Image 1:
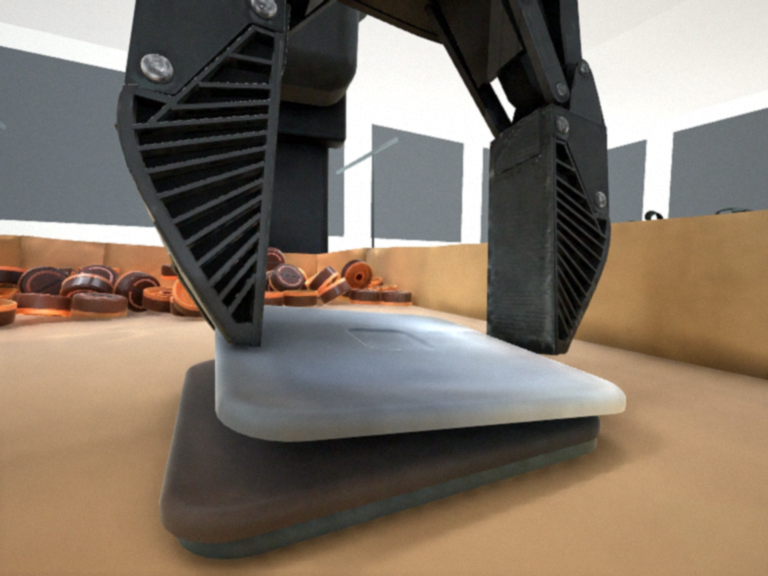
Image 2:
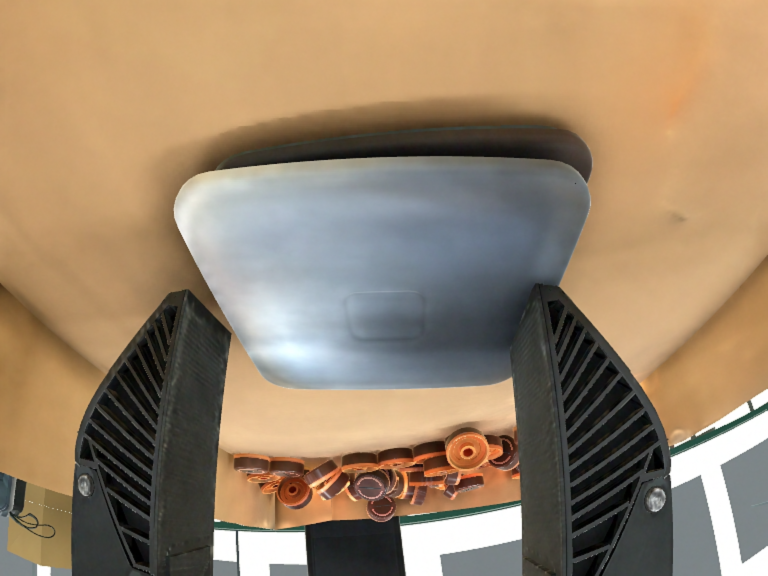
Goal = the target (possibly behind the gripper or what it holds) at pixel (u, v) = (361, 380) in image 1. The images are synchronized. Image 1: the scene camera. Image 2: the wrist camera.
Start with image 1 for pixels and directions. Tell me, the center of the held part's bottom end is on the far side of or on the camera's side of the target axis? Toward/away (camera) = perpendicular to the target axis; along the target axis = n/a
Far side
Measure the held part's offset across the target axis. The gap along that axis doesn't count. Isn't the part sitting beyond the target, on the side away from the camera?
Yes
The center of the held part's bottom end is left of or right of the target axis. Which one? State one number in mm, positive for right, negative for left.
6.1
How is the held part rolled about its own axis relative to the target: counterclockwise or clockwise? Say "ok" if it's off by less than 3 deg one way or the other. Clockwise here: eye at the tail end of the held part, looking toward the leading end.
ok
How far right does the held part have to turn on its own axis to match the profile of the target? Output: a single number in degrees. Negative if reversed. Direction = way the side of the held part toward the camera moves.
0
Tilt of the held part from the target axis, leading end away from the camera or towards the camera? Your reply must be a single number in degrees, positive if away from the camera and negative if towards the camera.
2
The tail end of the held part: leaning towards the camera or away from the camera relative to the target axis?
Towards
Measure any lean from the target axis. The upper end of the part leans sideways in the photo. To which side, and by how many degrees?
Right, 7°
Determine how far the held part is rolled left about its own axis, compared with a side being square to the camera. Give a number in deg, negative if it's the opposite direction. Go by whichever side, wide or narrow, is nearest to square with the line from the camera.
-27
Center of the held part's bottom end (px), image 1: (387, 351)
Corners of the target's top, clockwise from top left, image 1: (189, 357), (420, 338), (625, 415), (147, 528)
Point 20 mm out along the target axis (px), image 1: (361, 293)
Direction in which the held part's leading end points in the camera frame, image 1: [-0.13, 0.99, 0.09]
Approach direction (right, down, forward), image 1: [-0.01, 1.00, 0.06]
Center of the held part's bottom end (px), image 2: (385, 306)
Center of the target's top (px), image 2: (410, 282)
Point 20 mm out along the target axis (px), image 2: (423, 360)
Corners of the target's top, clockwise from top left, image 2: (193, 172), (608, 143), (519, 339), (289, 365)
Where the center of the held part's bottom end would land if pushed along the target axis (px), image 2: (382, 283)
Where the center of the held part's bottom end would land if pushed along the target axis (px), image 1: (387, 377)
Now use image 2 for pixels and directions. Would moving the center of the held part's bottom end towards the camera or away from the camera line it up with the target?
Away
